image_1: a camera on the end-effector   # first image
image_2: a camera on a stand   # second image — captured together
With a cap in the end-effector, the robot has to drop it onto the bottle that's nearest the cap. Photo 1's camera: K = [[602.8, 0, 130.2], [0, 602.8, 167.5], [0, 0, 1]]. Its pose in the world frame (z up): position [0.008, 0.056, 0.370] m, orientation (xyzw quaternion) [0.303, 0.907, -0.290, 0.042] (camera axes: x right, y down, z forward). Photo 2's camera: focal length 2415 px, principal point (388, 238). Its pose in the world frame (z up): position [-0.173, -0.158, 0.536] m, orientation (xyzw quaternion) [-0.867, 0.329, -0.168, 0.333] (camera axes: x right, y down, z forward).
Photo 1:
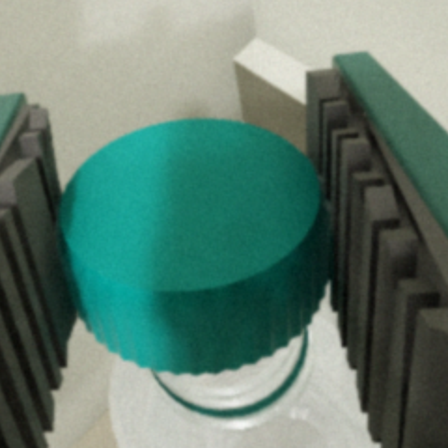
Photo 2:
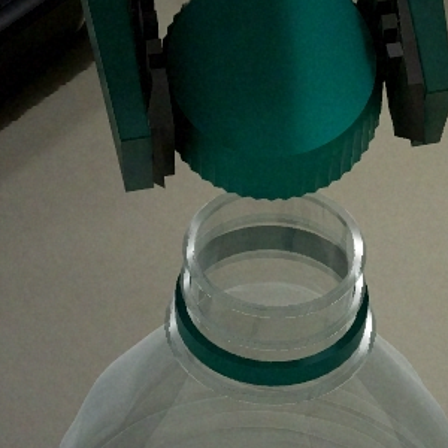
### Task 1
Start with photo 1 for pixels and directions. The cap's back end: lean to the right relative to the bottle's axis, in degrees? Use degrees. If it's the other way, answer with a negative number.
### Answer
11
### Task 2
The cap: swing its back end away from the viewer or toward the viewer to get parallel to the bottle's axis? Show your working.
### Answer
Leading end at (195, 263)
10 mm back along its center line: (187, 204)
If it were straight, that would be at (181, 230)
The difference has a component of 24.1 px away from the viewer
At about 7.82 px/mm, that's 24.1 / 7.82 = 3.1 mm
Its back end leans asin(3.1 / 10) = 18° that way, so its leading end points toward the viewer
So: Toward
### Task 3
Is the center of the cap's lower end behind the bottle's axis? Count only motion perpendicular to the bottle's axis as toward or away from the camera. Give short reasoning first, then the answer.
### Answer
Photo 1: leading end at (195, 263), bottle at (213, 310)
Photo 2: leading end at (270, 98), bottle at (275, 244)
Let g be the gap along the axis, d the offset away from photo 1's camera, and s the offset to the right in photo 1
s ≈ 0.4 mm
In photo 1 it looks 6.2 mm out along the axis: 0.32 g + 0.95 d - 0.01 s = 6.2
In photo 2 it looks 20.9 mm out along the axis: 0.69 g - 0.63 d - 0.36 s = 20.9
Solving: g = 27.9 mm, d = -2.9 mm
So: No
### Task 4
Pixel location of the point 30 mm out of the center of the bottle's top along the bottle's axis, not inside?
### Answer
(181, 237)
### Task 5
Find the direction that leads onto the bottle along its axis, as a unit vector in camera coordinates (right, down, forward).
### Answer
[0.25, 0.50, 0.83]
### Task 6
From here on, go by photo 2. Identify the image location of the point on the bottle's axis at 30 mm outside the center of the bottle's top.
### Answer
(283, 100)
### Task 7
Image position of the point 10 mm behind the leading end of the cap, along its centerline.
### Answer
(271, 67)
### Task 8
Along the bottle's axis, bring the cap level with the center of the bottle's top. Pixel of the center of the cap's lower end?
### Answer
(263, 232)
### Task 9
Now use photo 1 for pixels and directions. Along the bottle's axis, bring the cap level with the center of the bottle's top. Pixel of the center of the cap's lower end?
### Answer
(223, 325)
